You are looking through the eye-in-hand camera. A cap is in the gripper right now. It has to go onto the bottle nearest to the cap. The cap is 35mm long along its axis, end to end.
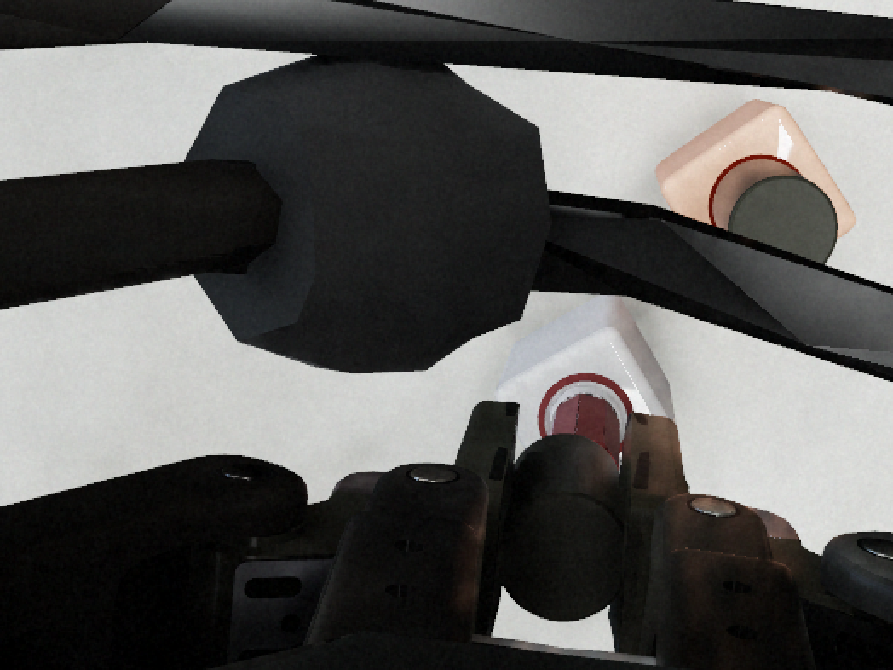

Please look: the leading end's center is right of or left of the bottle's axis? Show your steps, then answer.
Leading end at [565, 488], bottle at [581, 472]
Gap along the axis ≈ 18.9 mm
Pushed straight on, it lands at [569, 451]
Its miss has a component of 13.8 px left
Scale that way ≈ 6.11 px/mm
Offset = 13.8 / 6.11 = 2.3 mm
=> Left
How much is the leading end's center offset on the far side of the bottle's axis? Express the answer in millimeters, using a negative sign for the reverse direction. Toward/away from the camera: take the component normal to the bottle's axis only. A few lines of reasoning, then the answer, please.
Leading end at [565, 488], bottle at [581, 472]
Gap along the axis ≈ 18.9 mm
Pushed straight on, it lands at [569, 451]
Its miss has a component of 19.6 px toward the camera
Scale that way ≈ 5.84 px/mm
Offset = 19.6 / 5.84 = 3.4 mm
=> -3.4
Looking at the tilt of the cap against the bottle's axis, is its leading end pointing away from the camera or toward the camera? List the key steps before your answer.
If it were straight, the cap would be seen about 19° from end-on
It's seen about 14° from end-on
Its tail end leans 19 - 14 = 5° toward the camera, so its leading end points away from the camera
=> Away
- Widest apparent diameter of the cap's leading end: 113 px
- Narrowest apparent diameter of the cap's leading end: 109 px
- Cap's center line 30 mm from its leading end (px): [563, 547]
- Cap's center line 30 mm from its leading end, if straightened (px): [555, 562]
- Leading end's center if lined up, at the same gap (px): [577, 511]
